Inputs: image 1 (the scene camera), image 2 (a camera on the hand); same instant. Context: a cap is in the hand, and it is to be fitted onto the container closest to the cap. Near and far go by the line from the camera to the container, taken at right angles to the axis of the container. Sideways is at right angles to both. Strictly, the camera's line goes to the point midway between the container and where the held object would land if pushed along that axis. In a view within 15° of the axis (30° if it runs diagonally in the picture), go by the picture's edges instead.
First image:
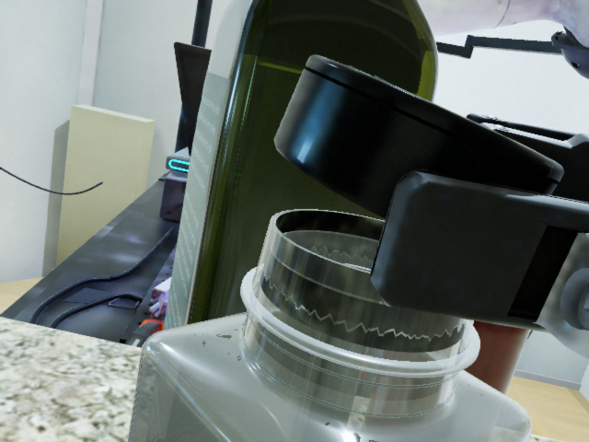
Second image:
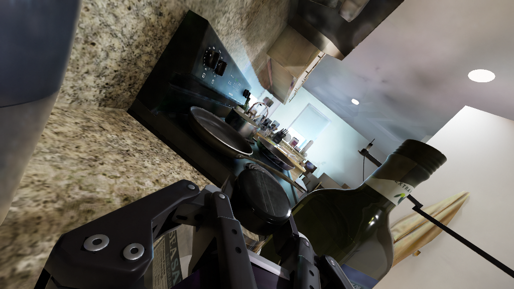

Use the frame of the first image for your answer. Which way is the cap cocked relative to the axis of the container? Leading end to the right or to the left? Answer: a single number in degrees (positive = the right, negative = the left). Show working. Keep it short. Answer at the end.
Leading end at (390, 193)
10 mm back along its center line: (412, 150)
If it were straight, that would be at (402, 147)
The difference has a component of 9.8 px to the right
At about 4.87 px/mm, that's 9.8 / 4.87 = 2.0 mm
Its rear end leans asin(2.0 / 10) = 12° that way, so its leading end points to the left
=> -12
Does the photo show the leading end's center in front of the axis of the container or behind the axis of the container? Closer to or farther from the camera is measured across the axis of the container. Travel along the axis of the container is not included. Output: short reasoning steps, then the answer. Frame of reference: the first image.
The first image: leading end at (390, 193), container at (375, 239)
The second image: leading end at (254, 205), container at (248, 216)
Let g be the gap along the axis, d the offset away from the first image's camera, and s the offset to the right in the first image
s ≈ 0.6 mm
In the first image it looks 10.4 mm out along the axis: 0.97 g + 0.25 d = 10.4
In the second image it looks -3.4 mm across the axis (right is positive): 1.0 d + 0.08 s = -3.4
Solving: g = 11.6 mm, d = -3.4 mm
=> In front
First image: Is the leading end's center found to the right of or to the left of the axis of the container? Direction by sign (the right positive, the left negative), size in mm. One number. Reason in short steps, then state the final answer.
Leading end at (390, 193), container at (375, 239)
Gap along the axis ≈ 11.6 mm
Pushed straight on, it lands at (376, 243)
Its miss has a component of 2.5 px to the right
Scale that way ≈ 4.53 px/mm
Offset = 2.5 / 4.53 = 0.6 mm
=> 0.6
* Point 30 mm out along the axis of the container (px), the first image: (411, 106)
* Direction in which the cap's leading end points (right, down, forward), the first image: [-0.40, 0.87, 0.28]
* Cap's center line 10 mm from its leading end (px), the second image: (260, 198)
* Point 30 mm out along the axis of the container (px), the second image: (270, 193)
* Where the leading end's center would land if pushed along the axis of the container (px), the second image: (246, 214)
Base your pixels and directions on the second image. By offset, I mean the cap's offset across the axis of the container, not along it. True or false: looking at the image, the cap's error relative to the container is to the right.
False
